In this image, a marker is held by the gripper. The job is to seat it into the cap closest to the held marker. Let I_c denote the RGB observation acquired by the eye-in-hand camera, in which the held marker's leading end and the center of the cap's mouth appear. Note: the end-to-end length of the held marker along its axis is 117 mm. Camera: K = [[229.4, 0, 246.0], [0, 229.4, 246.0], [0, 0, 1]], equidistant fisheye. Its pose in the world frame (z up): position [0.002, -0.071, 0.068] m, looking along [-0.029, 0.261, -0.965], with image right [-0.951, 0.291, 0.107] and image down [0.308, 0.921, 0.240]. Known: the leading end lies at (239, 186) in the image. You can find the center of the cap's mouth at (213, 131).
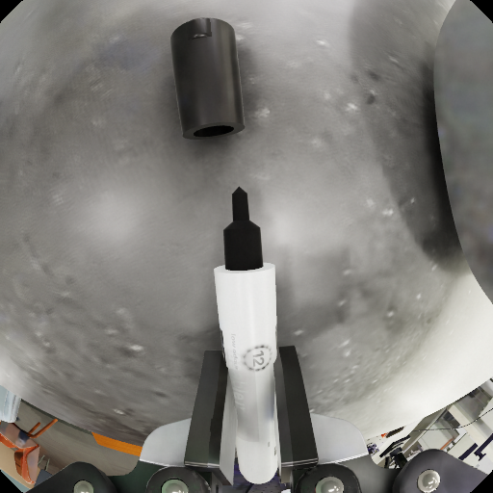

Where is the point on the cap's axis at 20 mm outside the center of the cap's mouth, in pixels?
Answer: (224, 206)

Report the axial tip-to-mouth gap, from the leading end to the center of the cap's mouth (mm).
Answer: 15.2

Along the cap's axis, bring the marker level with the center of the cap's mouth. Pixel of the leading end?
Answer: (231, 129)

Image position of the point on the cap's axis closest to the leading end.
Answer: (221, 188)

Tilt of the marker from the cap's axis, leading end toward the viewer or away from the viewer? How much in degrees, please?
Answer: 10 deg away

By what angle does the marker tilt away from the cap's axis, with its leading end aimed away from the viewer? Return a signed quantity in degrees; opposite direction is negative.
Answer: 10

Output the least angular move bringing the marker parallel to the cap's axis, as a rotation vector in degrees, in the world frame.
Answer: [-10, 2, 5]

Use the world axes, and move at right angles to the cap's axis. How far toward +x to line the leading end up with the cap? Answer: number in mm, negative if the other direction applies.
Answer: 4.5

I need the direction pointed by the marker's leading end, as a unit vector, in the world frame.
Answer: [-0.24, -0.96, -0.17]

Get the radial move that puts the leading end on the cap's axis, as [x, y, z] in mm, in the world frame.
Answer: [4.5, -0.7, 0.2]

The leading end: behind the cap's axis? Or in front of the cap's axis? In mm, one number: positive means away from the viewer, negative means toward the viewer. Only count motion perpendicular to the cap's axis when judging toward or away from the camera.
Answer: 0.4

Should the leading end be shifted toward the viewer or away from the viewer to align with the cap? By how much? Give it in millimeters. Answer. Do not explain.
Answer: 0.4 mm toward

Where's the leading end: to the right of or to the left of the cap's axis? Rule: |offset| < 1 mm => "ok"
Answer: Right

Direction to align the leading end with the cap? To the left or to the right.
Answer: Left

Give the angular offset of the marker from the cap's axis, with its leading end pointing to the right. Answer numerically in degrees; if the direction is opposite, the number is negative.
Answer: 4

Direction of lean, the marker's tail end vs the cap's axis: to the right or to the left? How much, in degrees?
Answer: 4 deg left
